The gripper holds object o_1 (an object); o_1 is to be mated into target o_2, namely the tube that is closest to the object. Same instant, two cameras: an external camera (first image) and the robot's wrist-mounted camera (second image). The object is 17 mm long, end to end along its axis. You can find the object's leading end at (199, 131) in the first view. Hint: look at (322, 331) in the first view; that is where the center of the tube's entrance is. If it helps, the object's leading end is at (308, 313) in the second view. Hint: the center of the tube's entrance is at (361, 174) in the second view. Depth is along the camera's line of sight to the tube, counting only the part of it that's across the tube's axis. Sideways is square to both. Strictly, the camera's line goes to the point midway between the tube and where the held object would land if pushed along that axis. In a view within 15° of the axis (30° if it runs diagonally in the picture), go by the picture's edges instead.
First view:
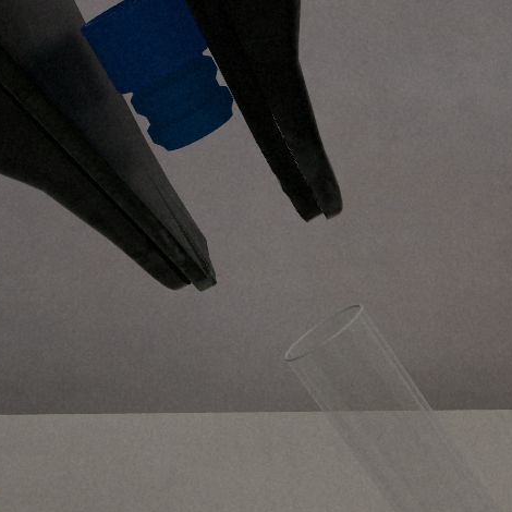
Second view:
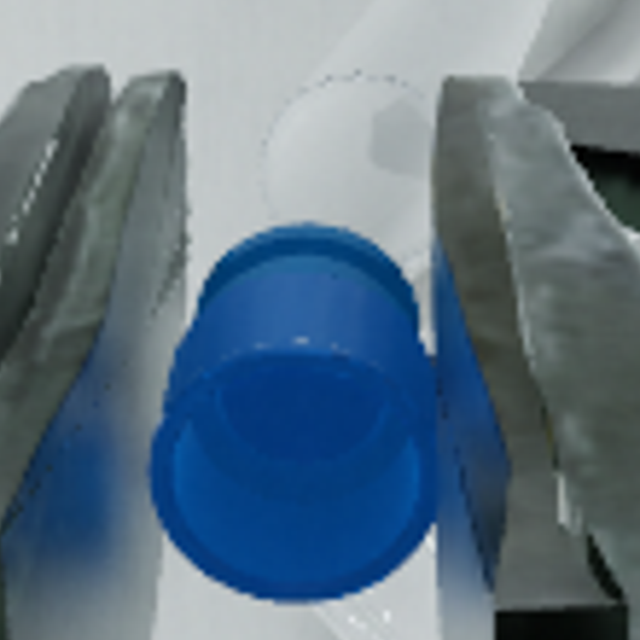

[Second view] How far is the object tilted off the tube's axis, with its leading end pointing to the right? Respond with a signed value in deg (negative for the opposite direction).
-11
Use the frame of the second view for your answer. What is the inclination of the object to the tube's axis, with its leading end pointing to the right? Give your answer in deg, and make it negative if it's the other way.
-11
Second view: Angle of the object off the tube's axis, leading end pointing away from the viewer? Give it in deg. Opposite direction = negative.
-5
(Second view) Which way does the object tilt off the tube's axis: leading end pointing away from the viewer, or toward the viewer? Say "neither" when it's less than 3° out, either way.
Toward
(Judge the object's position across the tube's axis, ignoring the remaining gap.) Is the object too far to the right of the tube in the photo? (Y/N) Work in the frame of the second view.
Y
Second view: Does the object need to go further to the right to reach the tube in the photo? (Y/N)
N
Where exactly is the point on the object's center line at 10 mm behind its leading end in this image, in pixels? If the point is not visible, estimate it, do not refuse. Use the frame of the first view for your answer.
(157, 55)
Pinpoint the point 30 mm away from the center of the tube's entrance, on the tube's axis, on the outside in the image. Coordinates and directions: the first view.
(184, 132)
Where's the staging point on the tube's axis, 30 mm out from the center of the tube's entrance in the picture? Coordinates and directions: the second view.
(273, 314)
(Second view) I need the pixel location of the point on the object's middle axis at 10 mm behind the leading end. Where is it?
(300, 408)
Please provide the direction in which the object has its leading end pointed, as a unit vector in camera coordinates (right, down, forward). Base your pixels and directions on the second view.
[0.04, -0.45, 0.89]
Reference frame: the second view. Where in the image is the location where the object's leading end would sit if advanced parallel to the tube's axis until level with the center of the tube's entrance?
(387, 177)
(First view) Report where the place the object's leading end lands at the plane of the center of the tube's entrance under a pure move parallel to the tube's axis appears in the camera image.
(333, 324)
